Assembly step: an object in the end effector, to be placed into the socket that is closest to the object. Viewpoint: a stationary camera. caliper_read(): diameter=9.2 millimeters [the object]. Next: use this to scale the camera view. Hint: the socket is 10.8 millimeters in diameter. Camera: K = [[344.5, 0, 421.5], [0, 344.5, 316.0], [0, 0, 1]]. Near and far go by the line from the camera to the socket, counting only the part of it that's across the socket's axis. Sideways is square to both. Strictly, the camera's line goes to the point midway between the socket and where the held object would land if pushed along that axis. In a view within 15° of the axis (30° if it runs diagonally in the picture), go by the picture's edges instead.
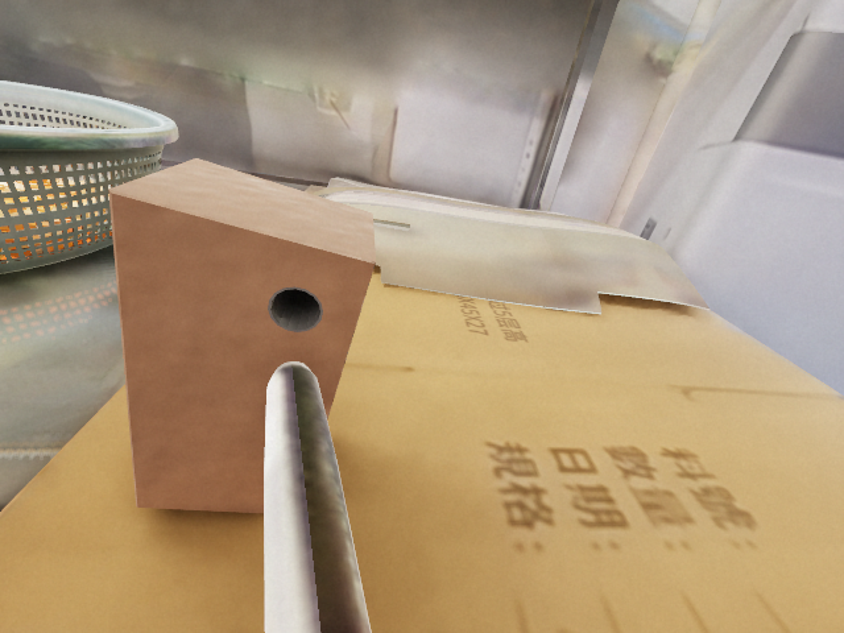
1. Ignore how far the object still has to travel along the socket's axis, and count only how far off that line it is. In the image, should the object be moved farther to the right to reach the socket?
No

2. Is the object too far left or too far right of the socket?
right

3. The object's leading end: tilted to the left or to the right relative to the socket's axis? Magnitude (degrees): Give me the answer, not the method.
left, 13°

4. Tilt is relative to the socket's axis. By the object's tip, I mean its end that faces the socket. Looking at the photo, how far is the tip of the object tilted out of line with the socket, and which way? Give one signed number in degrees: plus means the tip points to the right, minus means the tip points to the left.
-13°

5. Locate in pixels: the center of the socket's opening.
(295, 310)

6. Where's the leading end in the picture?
(291, 372)

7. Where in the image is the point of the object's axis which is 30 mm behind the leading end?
(310, 545)

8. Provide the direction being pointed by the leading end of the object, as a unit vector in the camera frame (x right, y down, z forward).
[-0.36, -0.52, 0.77]

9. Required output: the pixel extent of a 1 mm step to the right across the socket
4.6

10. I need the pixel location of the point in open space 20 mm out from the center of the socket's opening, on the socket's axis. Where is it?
(277, 367)

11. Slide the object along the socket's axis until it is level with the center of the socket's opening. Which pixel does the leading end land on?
(308, 311)

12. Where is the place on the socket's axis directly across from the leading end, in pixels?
(275, 371)
